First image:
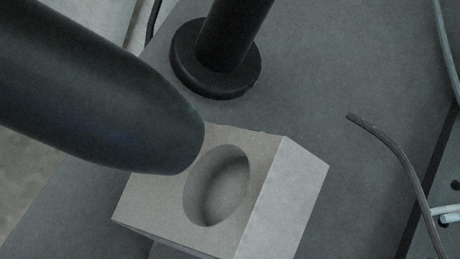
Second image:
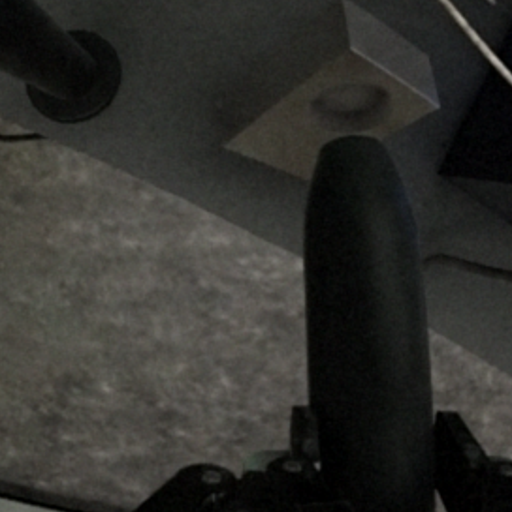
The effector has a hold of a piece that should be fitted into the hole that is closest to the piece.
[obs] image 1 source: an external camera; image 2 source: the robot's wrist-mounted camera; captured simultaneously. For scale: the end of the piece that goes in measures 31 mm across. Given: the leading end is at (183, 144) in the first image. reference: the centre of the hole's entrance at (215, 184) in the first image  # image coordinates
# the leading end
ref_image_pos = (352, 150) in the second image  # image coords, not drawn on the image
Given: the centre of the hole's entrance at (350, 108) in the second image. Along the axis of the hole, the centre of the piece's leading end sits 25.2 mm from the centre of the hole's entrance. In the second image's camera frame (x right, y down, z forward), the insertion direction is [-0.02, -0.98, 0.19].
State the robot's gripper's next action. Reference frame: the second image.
Tilt the piece's back end 4 deg toward the viewer, pivoting on its leading end. Move the piece 0.0010 m to the right and 0.0076 m away from the viewer. Then guide it straight in.

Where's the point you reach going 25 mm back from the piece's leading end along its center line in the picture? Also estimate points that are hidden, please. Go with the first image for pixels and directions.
(128, 117)

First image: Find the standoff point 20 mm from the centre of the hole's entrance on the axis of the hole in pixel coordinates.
(178, 164)

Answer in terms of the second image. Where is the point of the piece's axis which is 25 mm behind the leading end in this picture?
(358, 214)

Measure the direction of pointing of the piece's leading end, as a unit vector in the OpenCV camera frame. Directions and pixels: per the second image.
[-0.03, -0.99, 0.12]

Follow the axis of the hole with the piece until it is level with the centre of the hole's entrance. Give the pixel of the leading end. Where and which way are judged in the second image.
(346, 96)

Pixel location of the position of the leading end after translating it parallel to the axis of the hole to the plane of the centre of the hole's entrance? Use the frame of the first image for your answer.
(229, 171)

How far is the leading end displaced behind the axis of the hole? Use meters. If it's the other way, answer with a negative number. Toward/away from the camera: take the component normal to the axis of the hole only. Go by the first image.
-0.0030

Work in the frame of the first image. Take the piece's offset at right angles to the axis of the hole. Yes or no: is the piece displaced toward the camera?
Yes
